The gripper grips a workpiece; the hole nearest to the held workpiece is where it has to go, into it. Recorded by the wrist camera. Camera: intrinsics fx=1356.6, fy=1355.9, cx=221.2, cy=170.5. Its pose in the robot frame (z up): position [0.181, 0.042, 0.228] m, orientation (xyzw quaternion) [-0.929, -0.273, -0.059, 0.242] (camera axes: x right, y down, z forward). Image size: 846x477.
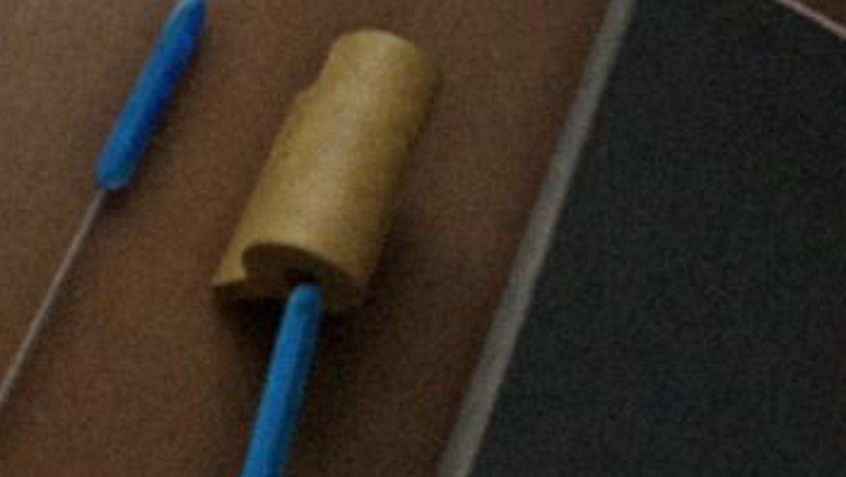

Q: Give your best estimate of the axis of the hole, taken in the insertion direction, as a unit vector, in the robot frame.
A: [-0.12, 0.99, 0.00]

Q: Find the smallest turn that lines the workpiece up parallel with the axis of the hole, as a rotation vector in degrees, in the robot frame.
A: [6, 1, -6]

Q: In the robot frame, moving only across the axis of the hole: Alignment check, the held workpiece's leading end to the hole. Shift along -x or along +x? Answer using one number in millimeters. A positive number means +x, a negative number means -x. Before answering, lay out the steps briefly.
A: Move right ≈ -1.9 mm, along [0.98, 0.12, 0.14]
Move to the far side ≈ -0.4 mm, along [0.14, 0.02, -0.99]
x: -1.9 × 0.98 + -0.4 × 0.14 = -1.9 mm
So: -1.9

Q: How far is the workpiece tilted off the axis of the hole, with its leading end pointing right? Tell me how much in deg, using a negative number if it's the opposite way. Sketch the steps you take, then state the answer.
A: Leading end at [309, 288]
30 mm back along its center line: [266, 456]
If it were straight, that would be at [242, 454]
The difference has a component of 23.4 px right
At about 6.69 px/mm, that's 23.4 / 6.69 = 3.5 mm
Its back end leans asin(3.5 / 30) = 7° that way, so its leading end points left
So: -7

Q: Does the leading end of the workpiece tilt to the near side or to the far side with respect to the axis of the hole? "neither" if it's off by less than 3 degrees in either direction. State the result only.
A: far side

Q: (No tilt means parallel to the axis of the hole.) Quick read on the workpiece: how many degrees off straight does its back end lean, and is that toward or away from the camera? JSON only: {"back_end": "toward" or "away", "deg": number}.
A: {"back_end": "toward", "deg": 6}

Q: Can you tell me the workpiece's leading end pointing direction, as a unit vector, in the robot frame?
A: [-0.22, 0.97, -0.11]

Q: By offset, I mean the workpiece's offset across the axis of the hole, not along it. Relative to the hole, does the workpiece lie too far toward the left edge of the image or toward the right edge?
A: It lies too far toward the right edge.

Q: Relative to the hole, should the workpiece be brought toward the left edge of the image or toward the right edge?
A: It should be brought toward the left edge.
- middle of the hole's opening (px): [300, 279]
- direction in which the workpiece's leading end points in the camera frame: [0.25, -0.78, 0.57]

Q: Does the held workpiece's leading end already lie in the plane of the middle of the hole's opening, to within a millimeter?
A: yes
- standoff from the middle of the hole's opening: 0.7 mm
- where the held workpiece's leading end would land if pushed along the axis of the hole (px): [310, 285]
